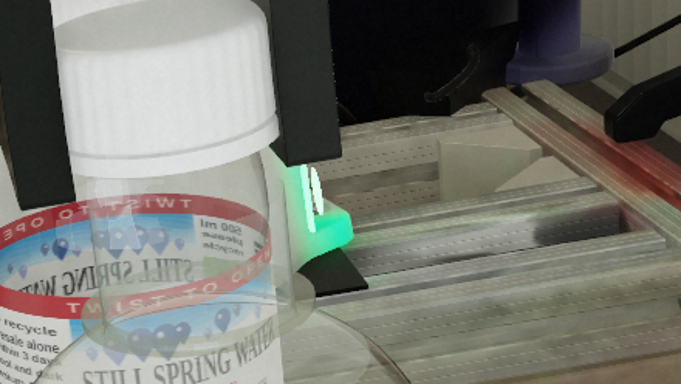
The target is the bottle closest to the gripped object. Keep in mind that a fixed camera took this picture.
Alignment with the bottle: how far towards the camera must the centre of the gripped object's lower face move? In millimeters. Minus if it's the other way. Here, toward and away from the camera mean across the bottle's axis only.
-1
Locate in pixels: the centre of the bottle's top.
(196, 299)
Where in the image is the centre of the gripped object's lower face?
(164, 140)
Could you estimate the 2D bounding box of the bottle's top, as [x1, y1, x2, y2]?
[81, 257, 314, 346]
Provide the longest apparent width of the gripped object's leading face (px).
233 px
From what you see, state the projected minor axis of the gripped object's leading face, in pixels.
66 px
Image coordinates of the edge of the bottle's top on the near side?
(201, 344)
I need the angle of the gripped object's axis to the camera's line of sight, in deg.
73 deg
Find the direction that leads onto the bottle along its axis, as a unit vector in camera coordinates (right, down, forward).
[0.15, 0.92, 0.37]
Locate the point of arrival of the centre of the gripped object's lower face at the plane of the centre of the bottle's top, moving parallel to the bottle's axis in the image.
(182, 302)
